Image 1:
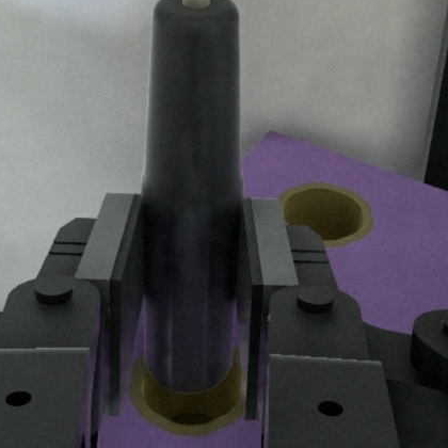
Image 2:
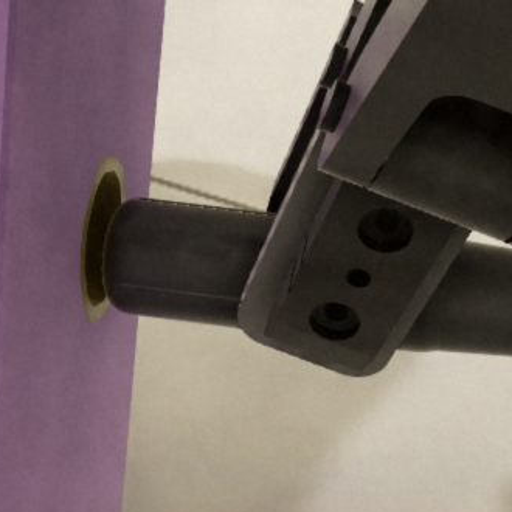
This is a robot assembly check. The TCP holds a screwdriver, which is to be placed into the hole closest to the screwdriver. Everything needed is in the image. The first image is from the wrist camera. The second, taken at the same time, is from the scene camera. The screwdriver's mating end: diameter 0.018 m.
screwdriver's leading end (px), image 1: [188, 366]
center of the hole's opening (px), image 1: [192, 381]
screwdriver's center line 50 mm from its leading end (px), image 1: [192, 170]
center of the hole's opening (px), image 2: [104, 238]
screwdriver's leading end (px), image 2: [112, 252]
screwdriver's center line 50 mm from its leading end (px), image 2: [441, 294]
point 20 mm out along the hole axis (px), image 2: [235, 255]
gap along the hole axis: 0.8 mm
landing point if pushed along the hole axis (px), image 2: [107, 252]
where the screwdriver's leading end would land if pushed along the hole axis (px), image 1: [188, 368]
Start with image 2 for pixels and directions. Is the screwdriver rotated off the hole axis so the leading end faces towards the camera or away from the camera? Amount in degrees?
away, 0.5°
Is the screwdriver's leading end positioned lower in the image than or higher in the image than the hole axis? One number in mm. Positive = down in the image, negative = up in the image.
2.0
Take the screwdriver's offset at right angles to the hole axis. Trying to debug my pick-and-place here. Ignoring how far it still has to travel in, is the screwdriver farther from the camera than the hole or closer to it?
Farther
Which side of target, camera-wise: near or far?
Far.
